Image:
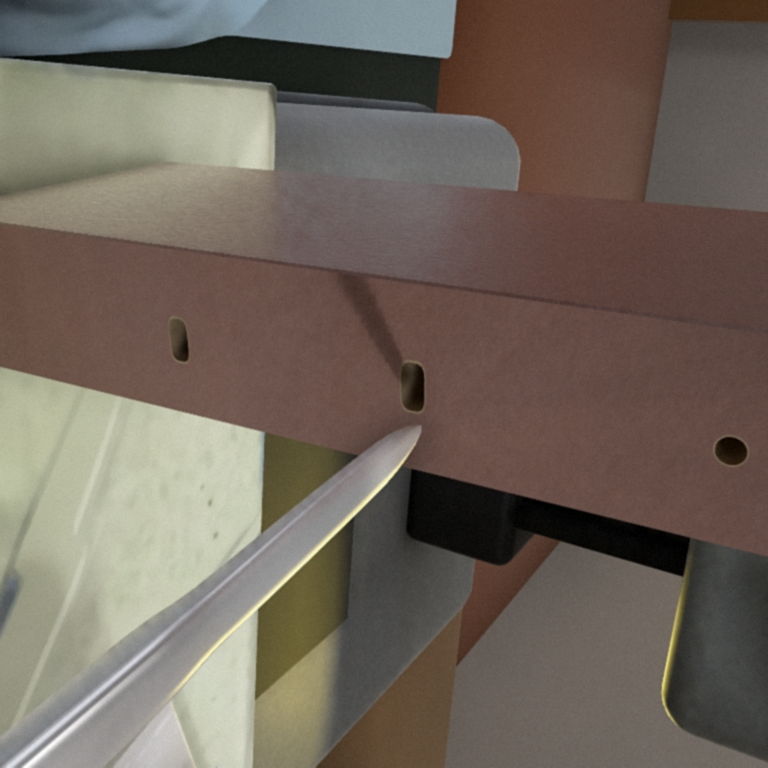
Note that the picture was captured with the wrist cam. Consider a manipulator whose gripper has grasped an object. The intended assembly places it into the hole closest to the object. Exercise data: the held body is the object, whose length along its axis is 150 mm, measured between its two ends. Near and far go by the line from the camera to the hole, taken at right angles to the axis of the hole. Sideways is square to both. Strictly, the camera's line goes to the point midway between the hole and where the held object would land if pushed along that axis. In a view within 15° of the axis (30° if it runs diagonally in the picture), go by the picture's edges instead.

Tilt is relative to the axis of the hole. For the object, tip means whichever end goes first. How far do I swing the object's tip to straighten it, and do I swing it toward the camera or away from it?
7°, toward the camera
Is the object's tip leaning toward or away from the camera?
It's leaning away from the camera.
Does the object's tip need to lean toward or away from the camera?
It needs to lean toward the camera.
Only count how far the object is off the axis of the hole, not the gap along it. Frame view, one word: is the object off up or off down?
down
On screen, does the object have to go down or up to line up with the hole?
Up
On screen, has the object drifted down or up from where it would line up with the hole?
Down
